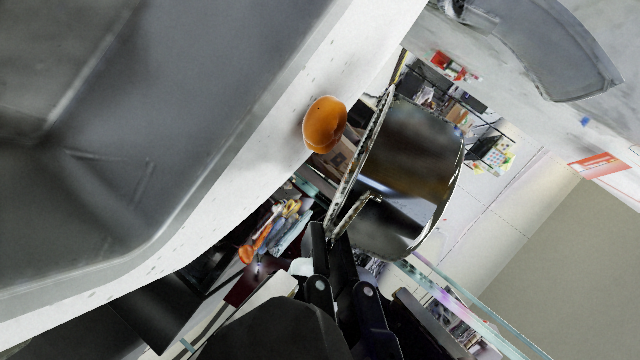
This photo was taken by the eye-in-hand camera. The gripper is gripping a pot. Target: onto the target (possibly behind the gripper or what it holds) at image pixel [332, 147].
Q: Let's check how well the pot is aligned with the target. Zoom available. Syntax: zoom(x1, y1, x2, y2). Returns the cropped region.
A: zoom(200, 20, 440, 260)
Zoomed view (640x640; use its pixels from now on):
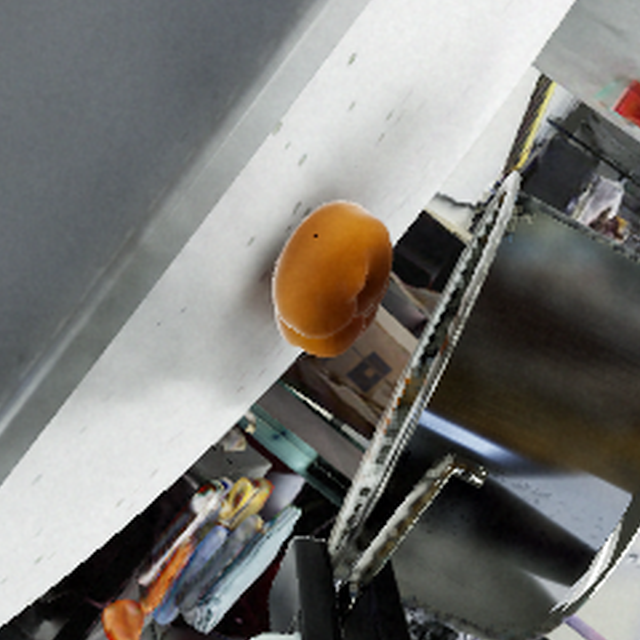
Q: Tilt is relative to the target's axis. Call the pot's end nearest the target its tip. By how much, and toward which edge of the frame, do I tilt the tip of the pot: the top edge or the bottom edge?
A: 13° toward the top edge
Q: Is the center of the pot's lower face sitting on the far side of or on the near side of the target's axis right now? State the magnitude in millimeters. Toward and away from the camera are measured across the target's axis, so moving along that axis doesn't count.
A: Can't tell exactly from this view: probably between 5.0 mm to the near side and 14.0 mm to the far side. A closer look or another angle would help.
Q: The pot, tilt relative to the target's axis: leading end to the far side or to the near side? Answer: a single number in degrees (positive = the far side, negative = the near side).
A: -7
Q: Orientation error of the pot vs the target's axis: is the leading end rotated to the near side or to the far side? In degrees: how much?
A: 7° to the near side
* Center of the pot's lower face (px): (407, 382)
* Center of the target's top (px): (352, 340)
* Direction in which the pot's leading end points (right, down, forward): [-0.90, -0.43, 0.03]
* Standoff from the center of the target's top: 19.8 mm
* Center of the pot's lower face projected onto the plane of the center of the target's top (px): (356, 342)
